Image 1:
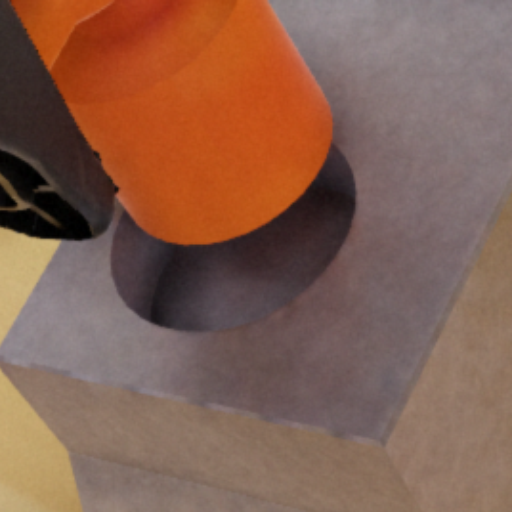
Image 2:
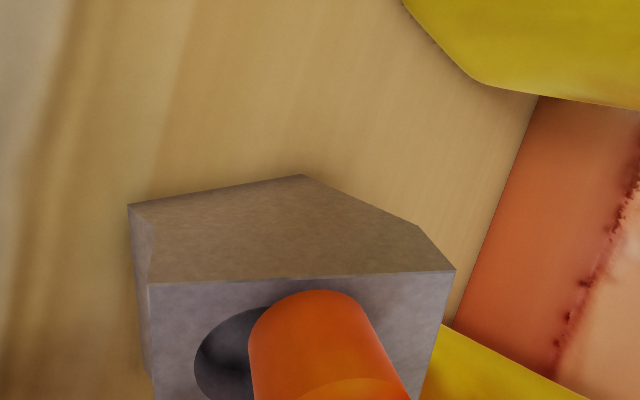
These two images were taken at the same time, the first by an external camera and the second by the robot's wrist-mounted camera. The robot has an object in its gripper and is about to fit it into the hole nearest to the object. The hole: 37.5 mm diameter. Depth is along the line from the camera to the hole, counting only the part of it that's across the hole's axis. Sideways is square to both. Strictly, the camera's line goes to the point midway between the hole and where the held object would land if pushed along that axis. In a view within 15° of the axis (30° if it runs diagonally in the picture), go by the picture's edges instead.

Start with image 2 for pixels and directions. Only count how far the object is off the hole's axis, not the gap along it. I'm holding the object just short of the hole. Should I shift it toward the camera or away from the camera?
I should shift it away from the camera.
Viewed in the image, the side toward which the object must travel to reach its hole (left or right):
Left
